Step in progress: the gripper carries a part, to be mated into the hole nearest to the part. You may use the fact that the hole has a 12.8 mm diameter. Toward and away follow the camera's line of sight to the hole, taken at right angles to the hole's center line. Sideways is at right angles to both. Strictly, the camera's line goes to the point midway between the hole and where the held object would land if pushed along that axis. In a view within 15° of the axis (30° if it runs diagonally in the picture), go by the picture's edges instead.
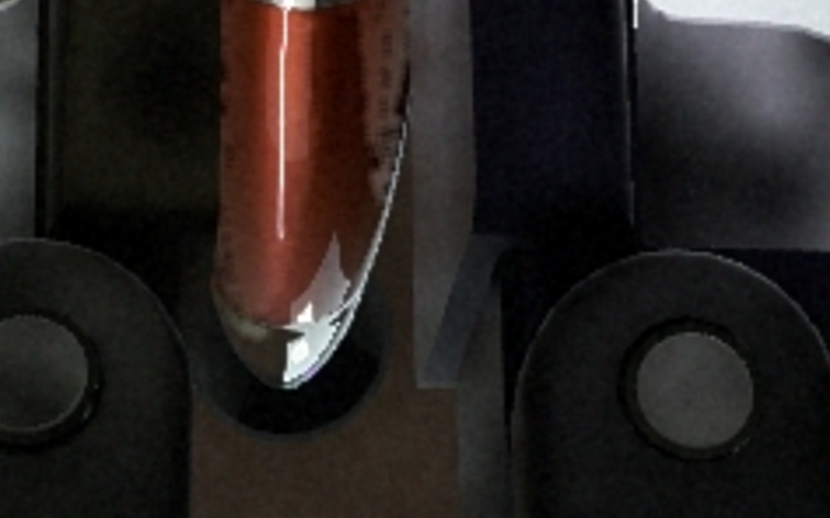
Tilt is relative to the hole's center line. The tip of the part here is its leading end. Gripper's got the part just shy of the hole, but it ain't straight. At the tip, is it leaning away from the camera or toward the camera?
Toward

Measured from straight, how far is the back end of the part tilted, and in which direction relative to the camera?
5°, away from the camera

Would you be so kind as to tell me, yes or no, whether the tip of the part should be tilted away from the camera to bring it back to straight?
Yes

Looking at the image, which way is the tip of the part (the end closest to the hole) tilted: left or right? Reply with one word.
left

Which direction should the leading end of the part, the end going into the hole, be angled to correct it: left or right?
right

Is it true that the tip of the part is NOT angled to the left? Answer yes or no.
no

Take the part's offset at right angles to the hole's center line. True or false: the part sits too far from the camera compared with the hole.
False
